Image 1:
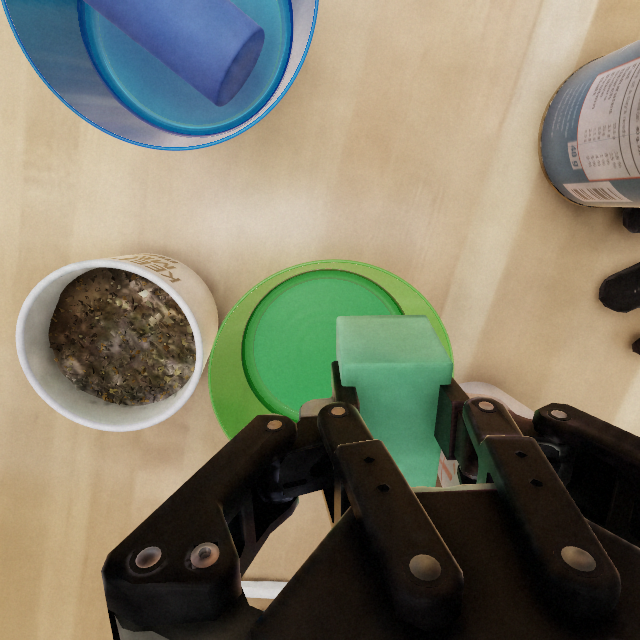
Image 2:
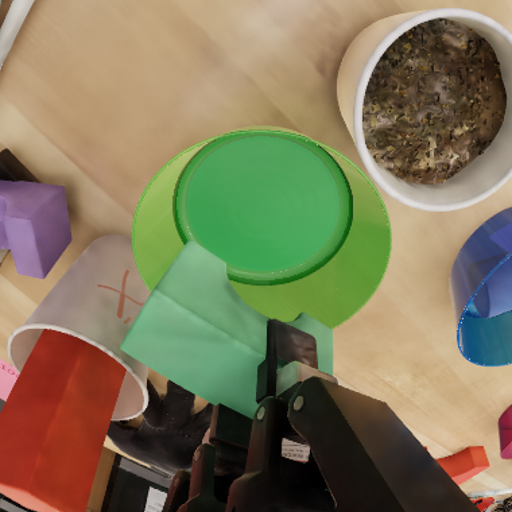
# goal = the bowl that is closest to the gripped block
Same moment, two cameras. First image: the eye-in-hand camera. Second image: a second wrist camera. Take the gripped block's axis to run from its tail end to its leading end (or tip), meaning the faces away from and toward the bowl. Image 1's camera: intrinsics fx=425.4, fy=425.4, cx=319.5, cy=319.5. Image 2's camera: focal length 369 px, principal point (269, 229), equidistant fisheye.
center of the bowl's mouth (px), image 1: (332, 382)
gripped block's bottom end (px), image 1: (377, 389)
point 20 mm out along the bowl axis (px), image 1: (335, 401)
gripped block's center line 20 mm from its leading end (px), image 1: (383, 418)
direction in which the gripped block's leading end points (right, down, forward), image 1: [-0.01, -0.43, 0.90]
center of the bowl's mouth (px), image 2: (260, 260)
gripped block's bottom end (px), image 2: (242, 313)
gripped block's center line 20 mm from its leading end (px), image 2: (233, 343)
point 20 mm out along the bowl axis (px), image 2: (259, 290)
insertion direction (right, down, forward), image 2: [0.01, -0.53, 0.85]
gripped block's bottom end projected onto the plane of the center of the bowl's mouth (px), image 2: (244, 289)
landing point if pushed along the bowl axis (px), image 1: (371, 375)
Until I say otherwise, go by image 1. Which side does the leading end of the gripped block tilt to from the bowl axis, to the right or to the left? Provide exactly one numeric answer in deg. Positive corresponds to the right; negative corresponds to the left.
4
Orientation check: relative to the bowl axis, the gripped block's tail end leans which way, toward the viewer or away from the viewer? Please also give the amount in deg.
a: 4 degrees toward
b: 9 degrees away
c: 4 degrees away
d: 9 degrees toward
b
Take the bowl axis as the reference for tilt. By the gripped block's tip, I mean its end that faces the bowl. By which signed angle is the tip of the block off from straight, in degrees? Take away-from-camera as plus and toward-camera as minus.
-9°
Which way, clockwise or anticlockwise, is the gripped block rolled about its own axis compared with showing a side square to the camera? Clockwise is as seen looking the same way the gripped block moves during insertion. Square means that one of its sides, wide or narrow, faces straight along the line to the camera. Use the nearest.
clockwise
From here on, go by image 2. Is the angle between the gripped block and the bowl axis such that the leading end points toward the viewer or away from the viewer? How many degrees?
6 degrees away
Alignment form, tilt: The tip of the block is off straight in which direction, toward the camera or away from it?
The tip is off straight by 6° away from the camera.
